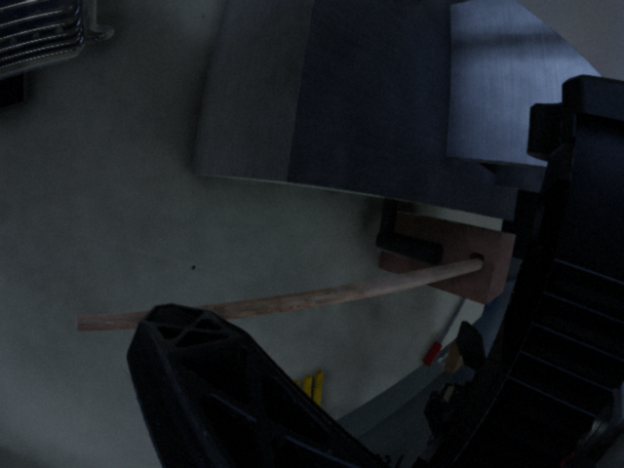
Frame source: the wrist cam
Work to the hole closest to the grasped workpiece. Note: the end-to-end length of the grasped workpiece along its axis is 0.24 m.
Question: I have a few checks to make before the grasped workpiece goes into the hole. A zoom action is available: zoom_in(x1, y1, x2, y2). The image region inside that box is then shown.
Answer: zoom_in(420, 220, 520, 320)
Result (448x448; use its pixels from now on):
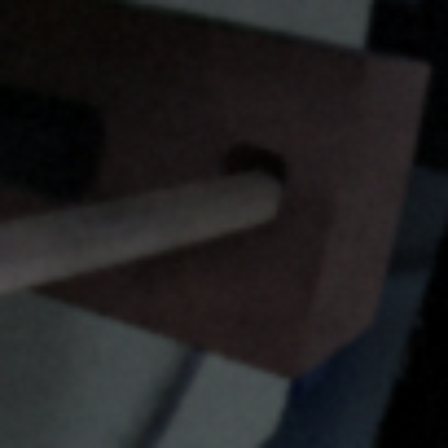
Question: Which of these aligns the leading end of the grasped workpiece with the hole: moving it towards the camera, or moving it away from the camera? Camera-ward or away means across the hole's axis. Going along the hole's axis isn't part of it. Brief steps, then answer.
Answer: Leading end at (260, 195), hole at (251, 181)
Gap along the axis ≈ 5.1 mm
Pushed straight in, it lands at (269, 193)
Its miss has a component of 15.5 px towards the camera
Scale that way ≈ 5.18 px/mm
Offset = 15.5 / 5.18 = 3.0 mm
Final answer: Away
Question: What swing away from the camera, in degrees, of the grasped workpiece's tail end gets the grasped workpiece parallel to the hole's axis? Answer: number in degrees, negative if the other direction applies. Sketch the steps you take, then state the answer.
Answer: If it were straight, the grasped workpiece would be seen about 18° from end-on
It's seen about 24° from end-on
Its tail end leans 24 - 18 = 6° away from the camera, so its leading end points towards the camera
Final answer: -6
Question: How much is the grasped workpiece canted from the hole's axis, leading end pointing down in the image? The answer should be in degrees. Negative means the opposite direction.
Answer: 0
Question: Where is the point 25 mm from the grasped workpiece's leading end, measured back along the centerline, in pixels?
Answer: (201, 210)
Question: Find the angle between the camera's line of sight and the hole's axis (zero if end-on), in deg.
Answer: 18
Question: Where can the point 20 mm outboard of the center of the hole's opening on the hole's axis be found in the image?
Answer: (214, 188)
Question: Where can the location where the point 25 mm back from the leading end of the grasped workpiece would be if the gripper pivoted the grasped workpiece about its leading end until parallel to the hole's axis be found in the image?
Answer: (214, 207)
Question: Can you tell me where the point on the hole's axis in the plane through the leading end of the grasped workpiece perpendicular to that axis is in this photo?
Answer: (242, 182)
